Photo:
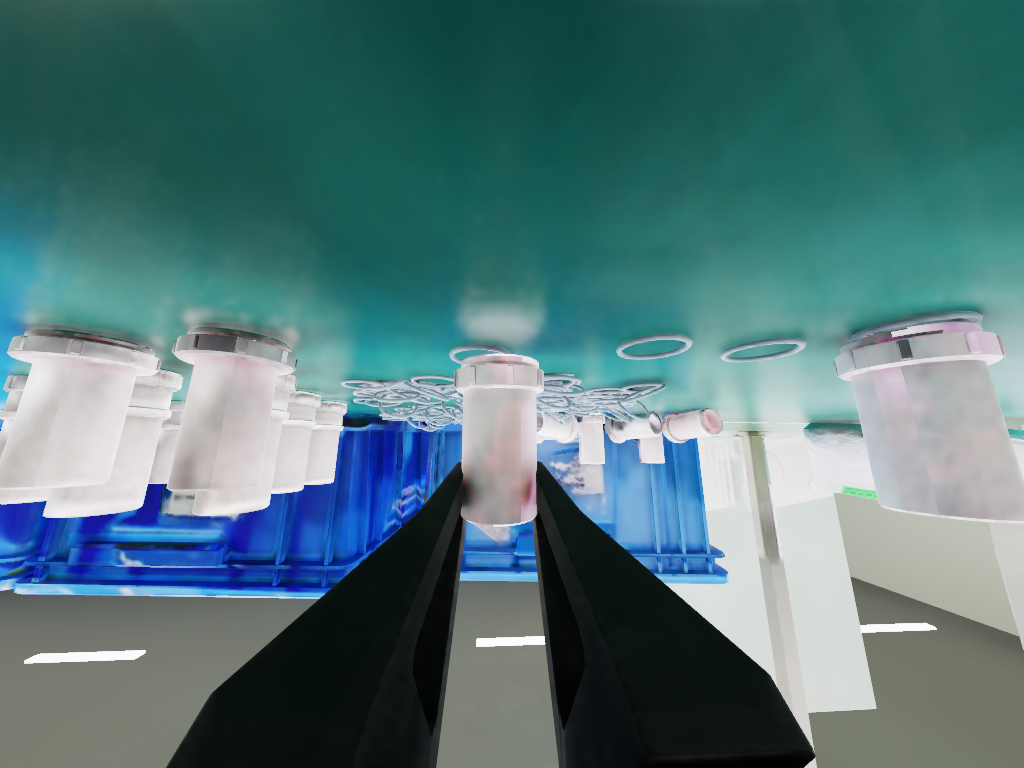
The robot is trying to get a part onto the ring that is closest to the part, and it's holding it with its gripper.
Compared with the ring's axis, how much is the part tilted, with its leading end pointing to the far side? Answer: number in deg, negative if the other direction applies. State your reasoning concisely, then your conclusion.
Leading end at (500, 362)
50 mm back along its center line: (499, 513)
If it were straight, that would be at (498, 516)
The difference has a component of 2.5 px to the far side
At about 0.68 px/mm, that's 2.5 / 0.68 = 3.7 mm
Its rear end leans asin(3.7 / 50) = 4° that way, so its leading end points to the near side
=> -4
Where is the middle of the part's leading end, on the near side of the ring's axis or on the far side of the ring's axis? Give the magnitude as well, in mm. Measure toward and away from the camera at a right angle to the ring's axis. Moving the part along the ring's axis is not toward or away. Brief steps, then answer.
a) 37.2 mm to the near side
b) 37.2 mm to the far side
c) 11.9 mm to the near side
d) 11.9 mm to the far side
Leading end at (500, 362), ring at (480, 358)
Gap along the axis ≈ 4.6 mm
Pushed straight on, it lands at (500, 349)
Its miss has a component of 9.6 px to the near side
Scale that way ≈ 0.81 px/mm
Offset = 9.6 / 0.81 = 11.9 mm
=> c
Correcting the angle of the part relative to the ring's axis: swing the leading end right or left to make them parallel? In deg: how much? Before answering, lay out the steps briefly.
Leading end at (500, 362)
50 mm back along its center line: (499, 513)
If it were straight, that would be at (498, 516)
The difference has a component of 1.3 px right
At about 3.14 px/mm, that's 1.3 / 3.14 = 0.4 mm
Its rear end leans asin(0.4 / 50) = 0° that way
=> 0°
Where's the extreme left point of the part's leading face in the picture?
(461, 361)
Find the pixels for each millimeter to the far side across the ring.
0.7
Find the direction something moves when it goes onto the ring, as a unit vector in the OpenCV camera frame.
[0.00, -0.98, 0.20]
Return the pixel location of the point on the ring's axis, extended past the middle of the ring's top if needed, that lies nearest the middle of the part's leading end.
(480, 370)
